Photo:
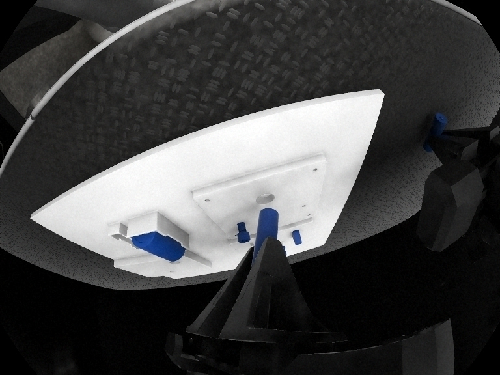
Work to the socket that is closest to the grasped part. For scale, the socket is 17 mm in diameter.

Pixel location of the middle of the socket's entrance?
(265, 199)
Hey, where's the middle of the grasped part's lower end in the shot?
(269, 214)
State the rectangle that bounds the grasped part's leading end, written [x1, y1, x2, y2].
[259, 207, 278, 220]
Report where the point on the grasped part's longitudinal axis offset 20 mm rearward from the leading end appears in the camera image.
(266, 234)
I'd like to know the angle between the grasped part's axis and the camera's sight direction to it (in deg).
50°
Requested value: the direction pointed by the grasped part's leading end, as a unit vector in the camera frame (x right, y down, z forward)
[0.14, -0.67, 0.73]
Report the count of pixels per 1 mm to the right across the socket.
1.1
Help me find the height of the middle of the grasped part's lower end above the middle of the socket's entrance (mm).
18 mm
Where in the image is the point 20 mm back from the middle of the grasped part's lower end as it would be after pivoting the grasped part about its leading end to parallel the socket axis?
(275, 236)
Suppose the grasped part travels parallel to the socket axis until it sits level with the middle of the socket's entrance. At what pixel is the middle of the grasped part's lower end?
(264, 196)
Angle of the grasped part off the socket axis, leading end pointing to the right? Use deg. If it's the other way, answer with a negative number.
16
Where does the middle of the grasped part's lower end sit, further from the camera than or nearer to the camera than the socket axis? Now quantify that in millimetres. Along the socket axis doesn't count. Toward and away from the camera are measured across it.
nearer, 6 mm
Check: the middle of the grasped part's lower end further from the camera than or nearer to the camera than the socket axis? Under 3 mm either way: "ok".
nearer
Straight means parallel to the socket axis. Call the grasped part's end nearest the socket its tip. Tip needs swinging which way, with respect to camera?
Toward the camera.
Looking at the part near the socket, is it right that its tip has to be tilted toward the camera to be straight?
Yes
